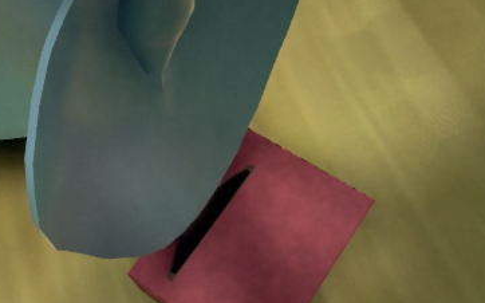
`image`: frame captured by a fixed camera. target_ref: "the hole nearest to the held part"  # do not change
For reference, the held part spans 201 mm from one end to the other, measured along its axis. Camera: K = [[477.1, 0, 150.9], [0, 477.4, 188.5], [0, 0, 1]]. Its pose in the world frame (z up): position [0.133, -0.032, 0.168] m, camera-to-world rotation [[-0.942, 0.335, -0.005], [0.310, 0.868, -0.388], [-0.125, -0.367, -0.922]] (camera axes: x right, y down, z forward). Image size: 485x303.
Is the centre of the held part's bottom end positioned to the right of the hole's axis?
No

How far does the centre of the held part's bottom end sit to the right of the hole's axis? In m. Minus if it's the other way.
-0.002

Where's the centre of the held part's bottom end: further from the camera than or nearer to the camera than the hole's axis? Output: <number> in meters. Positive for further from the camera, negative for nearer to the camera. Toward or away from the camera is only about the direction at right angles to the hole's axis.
-0.001

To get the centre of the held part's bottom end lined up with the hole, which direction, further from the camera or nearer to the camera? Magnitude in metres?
0.001 m further

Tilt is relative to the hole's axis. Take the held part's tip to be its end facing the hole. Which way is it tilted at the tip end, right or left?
right

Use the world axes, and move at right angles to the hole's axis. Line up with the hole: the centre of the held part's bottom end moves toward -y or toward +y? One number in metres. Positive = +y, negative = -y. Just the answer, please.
-0.001

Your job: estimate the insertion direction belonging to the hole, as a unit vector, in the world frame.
[0.00, 0.00, -1.00]

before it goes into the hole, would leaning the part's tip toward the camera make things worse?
yes

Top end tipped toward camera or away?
away

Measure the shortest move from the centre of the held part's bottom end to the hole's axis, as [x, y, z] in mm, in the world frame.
[-2.0, -0.9, 0.0]

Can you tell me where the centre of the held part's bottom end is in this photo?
[199, 210]

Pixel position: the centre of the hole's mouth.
[205, 216]

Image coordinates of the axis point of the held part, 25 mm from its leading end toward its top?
[190, 171]

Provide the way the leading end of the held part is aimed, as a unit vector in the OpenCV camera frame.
[0.18, 0.42, 0.89]

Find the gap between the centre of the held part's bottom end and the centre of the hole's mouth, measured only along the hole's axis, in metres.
0.010

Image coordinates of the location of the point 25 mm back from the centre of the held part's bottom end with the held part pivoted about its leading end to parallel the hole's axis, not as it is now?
[195, 176]

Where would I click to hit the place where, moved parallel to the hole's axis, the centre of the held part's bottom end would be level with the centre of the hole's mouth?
[200, 220]
